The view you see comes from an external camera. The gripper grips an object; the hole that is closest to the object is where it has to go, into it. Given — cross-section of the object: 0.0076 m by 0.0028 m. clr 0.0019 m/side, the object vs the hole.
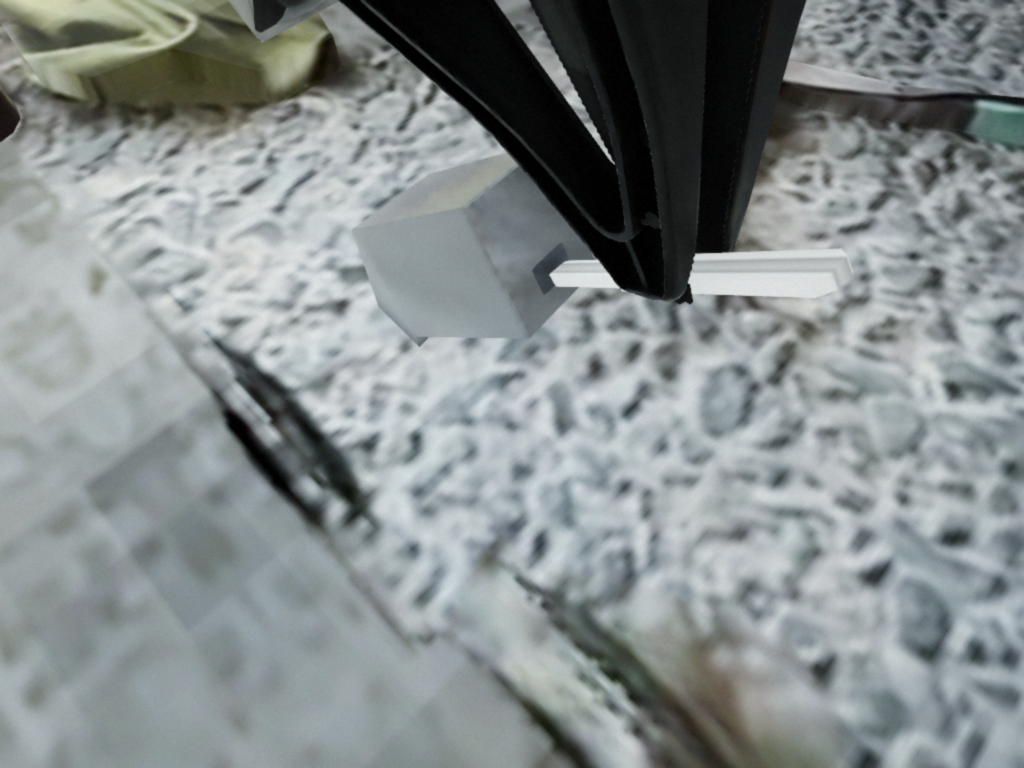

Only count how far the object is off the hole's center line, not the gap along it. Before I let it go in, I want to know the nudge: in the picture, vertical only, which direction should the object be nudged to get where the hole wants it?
Up
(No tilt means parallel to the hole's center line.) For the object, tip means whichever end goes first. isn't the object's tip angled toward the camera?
no
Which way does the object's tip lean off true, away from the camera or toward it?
Away
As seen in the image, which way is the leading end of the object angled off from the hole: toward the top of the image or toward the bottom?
top
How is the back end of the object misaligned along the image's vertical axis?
Tilted down
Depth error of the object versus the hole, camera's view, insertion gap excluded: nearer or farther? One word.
farther
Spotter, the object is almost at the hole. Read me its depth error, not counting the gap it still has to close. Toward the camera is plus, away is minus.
-1.1 mm
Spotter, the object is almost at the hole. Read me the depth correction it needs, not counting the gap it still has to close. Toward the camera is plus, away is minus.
+1.1 mm
